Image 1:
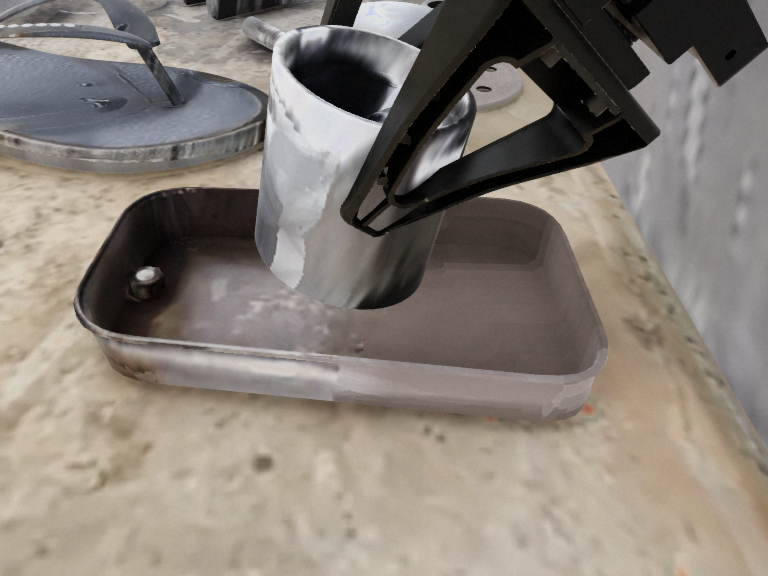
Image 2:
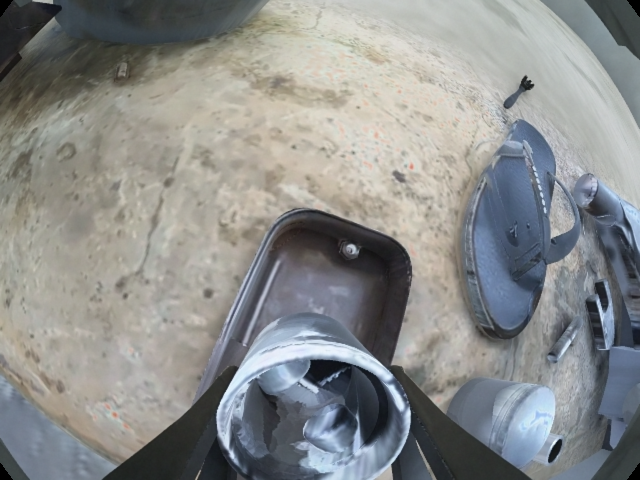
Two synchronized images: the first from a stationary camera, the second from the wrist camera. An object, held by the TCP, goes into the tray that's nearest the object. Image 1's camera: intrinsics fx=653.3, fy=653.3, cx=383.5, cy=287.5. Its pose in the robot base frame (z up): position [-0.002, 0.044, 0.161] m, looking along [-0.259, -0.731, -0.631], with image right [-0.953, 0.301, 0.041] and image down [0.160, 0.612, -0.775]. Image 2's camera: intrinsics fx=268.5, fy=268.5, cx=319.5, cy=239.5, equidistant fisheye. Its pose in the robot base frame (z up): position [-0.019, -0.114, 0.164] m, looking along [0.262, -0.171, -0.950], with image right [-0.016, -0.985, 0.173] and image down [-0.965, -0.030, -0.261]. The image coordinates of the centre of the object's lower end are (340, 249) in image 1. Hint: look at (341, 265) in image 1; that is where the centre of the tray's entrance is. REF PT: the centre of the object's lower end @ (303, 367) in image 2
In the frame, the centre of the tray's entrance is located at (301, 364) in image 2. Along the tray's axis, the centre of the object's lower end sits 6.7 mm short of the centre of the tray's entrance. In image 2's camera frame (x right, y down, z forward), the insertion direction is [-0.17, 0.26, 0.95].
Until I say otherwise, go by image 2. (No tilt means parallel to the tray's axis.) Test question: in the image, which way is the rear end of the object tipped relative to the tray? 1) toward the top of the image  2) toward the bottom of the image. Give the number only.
2
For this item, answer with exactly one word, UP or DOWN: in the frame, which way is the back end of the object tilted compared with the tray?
DOWN
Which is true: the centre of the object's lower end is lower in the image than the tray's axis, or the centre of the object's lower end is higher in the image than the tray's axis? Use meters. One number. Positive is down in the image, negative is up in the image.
-0.0002
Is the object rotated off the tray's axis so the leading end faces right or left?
right
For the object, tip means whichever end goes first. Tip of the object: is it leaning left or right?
Right.
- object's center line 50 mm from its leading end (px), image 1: (378, 121)
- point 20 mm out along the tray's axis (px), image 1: (341, 216)
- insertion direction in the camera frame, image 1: [-0.04, 0.77, 0.63]
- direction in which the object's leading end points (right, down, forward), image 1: [-0.26, 0.69, 0.68]
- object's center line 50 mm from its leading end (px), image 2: (297, 423)
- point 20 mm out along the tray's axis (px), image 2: (306, 373)
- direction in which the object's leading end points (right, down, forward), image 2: [-0.02, 0.08, 1.00]
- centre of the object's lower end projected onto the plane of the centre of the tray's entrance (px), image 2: (301, 364)
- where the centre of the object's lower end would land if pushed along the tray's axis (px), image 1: (340, 265)
